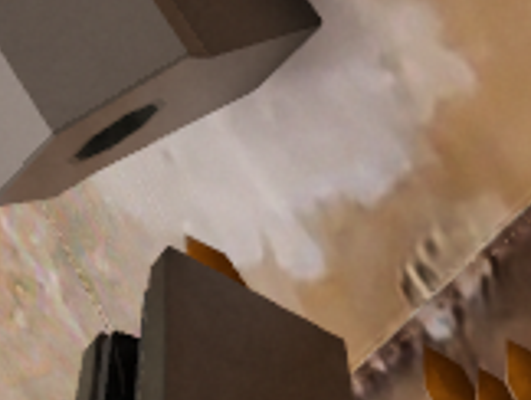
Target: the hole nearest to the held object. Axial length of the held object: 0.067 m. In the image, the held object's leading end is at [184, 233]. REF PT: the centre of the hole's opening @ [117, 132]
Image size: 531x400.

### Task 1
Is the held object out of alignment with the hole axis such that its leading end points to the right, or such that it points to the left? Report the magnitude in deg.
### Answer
0°

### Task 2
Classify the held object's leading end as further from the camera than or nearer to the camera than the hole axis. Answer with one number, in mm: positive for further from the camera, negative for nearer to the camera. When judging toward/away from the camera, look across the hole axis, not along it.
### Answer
3.3

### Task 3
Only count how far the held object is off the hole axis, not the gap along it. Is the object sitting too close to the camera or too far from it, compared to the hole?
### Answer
Too far

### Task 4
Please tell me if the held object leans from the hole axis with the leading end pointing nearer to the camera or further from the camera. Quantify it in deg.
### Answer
5° further

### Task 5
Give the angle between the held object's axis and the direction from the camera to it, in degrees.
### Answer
78

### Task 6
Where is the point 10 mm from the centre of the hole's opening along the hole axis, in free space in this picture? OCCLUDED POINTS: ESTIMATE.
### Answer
[160, 199]

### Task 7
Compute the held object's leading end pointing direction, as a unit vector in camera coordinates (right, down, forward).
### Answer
[-0.53, -0.79, 0.32]

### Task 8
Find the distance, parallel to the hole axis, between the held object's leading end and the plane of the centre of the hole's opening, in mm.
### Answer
14.8 mm

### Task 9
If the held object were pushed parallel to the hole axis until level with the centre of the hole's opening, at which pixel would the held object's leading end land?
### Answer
[121, 135]
